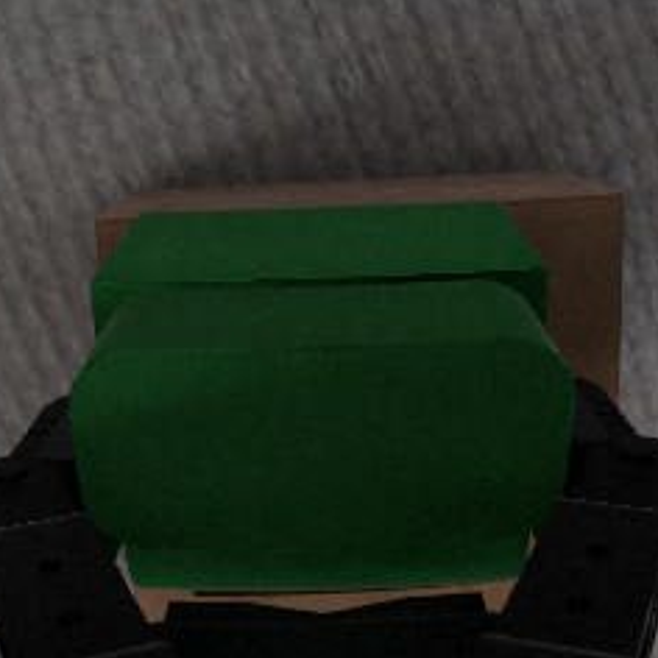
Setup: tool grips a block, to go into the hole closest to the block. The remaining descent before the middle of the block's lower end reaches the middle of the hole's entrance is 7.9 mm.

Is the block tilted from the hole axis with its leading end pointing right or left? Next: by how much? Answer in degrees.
Right, 1°
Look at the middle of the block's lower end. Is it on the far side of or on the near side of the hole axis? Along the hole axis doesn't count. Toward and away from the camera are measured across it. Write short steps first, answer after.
Leading end at (323, 372), hole at (347, 452)
Gap along the axis ≈ 7.9 mm
Pushed straight in, it lands at (322, 359)
Its miss has a component of 95.2 px to the near side
Scale that way ≈ 4.76 px/mm
Offset = 95.2 / 4.76 = 20.0 mm
Final answer: Near side
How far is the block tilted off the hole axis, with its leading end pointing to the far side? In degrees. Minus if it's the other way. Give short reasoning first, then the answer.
Leading end at (323, 372)
50 mm back along its center line: (325, 529)
If it were straight, that would be at (330, 491)
The difference has a component of 39.0 px to the far side
At about 6.6 px/mm, that's 39.0 / 6.6 = 5.9 mm
Its tail end leans asin(5.9 / 50) = 7° that way, so its leading end points to the near side
Final answer: -7
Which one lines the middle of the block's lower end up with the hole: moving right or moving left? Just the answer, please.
Right
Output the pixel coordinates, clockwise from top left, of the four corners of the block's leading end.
(139, 213), (497, 200), (485, 505), (169, 513)
